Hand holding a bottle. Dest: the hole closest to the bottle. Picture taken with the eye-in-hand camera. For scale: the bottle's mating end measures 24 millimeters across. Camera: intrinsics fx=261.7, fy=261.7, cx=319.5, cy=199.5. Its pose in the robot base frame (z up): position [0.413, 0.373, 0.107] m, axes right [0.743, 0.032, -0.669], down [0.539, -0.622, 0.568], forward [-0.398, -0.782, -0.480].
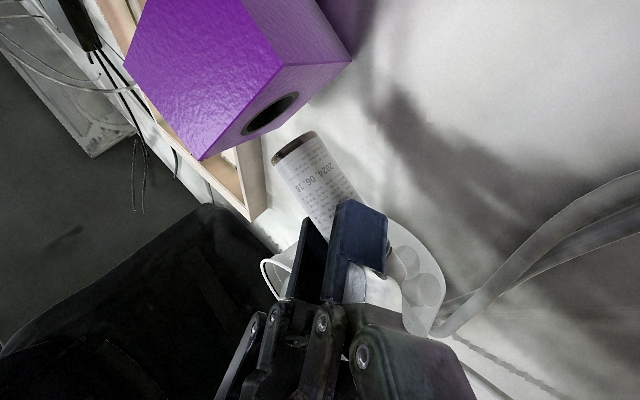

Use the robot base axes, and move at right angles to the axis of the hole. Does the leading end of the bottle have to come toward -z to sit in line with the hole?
Yes
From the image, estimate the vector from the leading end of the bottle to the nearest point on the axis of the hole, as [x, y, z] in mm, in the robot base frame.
[-1.3, -1.7, -1.3]
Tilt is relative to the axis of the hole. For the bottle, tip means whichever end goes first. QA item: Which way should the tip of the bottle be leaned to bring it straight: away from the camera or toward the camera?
The tip should be leaned 3° toward the camera.
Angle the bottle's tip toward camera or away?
toward
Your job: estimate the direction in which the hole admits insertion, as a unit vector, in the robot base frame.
[-0.80, 0.60, 0.00]
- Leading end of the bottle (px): (291, 144)
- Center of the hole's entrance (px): (270, 114)
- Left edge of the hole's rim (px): (246, 131)
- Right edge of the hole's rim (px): (293, 97)
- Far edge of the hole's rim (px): (273, 119)
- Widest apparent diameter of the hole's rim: 58 px
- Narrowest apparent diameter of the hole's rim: 13 px
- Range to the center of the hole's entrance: 12.1 cm
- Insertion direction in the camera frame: [-0.58, -0.80, -0.15]
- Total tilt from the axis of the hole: 3°
